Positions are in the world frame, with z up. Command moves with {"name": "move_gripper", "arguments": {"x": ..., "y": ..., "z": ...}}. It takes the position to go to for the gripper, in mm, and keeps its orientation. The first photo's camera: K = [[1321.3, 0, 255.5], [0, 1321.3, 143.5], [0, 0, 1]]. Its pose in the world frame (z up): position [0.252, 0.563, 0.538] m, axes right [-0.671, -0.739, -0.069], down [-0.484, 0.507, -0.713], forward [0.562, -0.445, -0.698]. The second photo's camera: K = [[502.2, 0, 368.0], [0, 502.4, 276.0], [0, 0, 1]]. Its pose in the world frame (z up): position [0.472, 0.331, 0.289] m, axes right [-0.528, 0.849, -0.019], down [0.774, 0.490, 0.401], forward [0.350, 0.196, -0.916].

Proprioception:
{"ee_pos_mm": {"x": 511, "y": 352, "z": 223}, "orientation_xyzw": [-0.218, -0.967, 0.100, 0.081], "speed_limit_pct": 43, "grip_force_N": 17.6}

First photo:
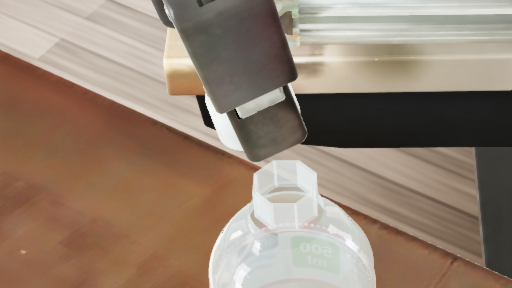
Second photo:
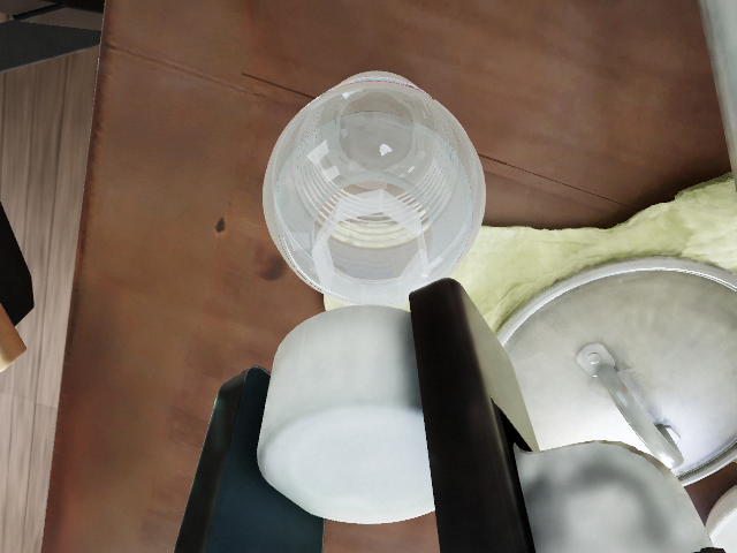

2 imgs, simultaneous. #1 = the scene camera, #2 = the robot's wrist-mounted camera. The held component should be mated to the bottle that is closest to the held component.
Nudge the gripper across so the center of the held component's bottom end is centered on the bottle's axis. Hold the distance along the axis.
{"name": "move_gripper", "arguments": {"x": 504, "y": 348, "z": 223}}
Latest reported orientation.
[-0.218, -0.967, 0.100, 0.081]
